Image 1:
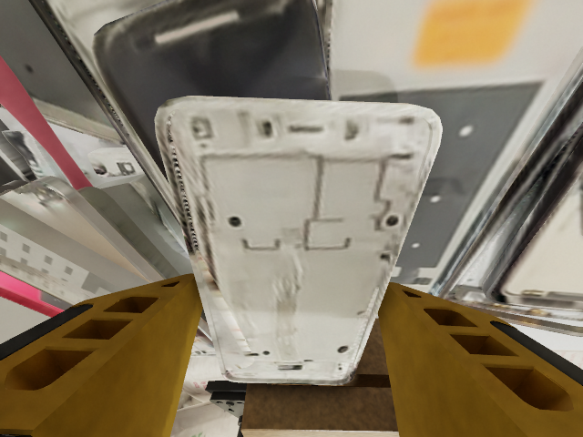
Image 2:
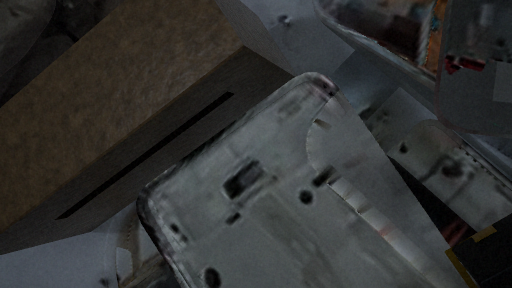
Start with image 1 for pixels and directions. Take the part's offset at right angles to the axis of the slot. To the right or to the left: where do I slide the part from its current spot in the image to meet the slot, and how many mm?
To the right, 25.4 mm
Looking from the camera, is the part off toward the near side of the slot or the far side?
Near side
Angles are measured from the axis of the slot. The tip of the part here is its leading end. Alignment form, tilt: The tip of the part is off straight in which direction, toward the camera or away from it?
The tip is off straight by 5° toward the camera.
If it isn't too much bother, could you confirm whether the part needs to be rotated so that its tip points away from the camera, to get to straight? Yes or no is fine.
Yes
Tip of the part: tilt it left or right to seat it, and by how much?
Left by 2°
